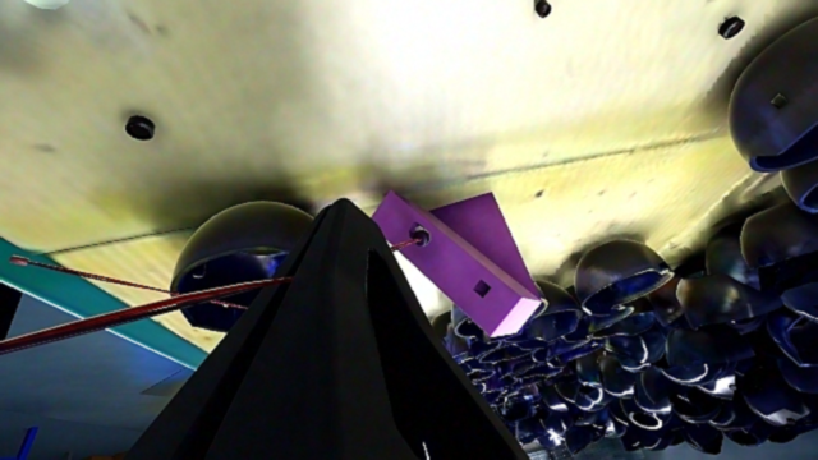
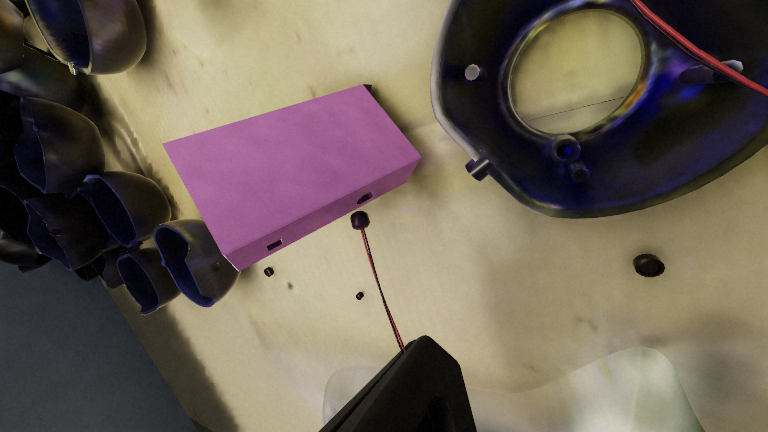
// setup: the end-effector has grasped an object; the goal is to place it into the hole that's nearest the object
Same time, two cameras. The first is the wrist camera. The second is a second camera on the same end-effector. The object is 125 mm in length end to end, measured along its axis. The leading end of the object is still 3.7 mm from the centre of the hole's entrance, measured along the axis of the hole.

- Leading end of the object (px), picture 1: (423, 236)
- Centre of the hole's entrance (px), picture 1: (416, 232)
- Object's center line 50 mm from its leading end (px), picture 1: (373, 250)
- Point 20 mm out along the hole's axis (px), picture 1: (389, 220)
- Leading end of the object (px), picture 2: (358, 213)
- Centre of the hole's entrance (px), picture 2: (365, 197)
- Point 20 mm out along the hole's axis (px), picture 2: (398, 242)
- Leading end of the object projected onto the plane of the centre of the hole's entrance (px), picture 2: (352, 205)
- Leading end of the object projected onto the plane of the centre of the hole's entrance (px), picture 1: (427, 238)
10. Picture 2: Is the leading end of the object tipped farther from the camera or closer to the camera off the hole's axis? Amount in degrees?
Farther, 12°
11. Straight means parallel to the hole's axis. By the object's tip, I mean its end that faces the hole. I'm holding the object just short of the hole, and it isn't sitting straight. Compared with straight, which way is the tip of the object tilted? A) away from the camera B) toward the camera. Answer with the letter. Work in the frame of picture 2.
A
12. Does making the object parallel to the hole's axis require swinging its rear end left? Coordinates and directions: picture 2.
No
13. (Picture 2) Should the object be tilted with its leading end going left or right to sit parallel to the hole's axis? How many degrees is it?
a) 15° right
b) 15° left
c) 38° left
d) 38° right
b
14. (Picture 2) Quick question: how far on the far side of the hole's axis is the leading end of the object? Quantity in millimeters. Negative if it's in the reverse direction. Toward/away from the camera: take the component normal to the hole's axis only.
-1.3
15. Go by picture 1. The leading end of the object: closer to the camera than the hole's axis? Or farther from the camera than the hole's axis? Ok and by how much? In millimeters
Closer, 5.6 mm
